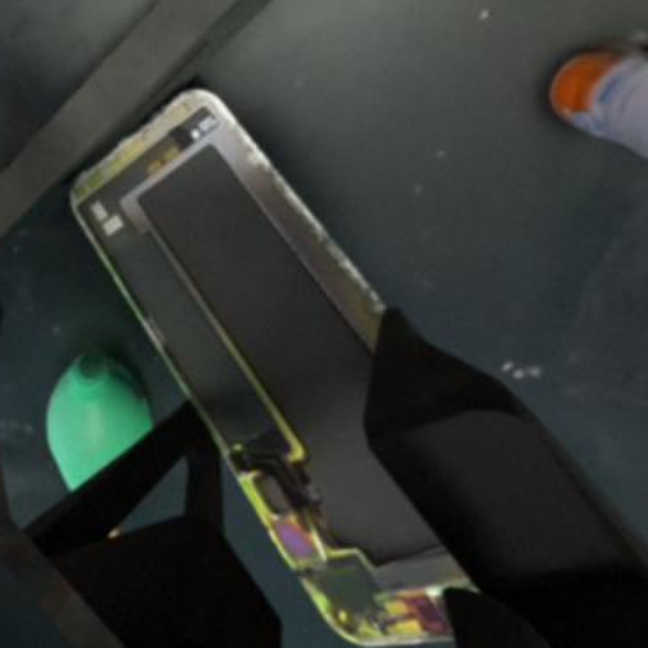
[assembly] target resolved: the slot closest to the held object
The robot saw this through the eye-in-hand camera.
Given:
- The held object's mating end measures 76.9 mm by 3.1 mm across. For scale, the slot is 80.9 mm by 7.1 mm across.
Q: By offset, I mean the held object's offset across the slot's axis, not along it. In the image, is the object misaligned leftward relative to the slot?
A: Yes
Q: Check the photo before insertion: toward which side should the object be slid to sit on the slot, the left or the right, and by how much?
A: The right, 5.7 mm
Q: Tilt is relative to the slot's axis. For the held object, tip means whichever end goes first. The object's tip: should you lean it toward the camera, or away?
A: away
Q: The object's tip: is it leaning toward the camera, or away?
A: toward
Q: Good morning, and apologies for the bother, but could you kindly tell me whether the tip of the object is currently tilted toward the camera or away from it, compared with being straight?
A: Toward
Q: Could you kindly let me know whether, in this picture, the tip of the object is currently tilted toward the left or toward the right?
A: The tip is tilted toward the right.
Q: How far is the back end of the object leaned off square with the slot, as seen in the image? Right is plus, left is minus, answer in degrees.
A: -4°
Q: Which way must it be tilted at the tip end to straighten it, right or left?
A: left
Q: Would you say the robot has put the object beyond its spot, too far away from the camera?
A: Yes
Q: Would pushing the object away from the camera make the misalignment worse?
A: Yes
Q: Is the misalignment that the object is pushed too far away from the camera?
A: Yes
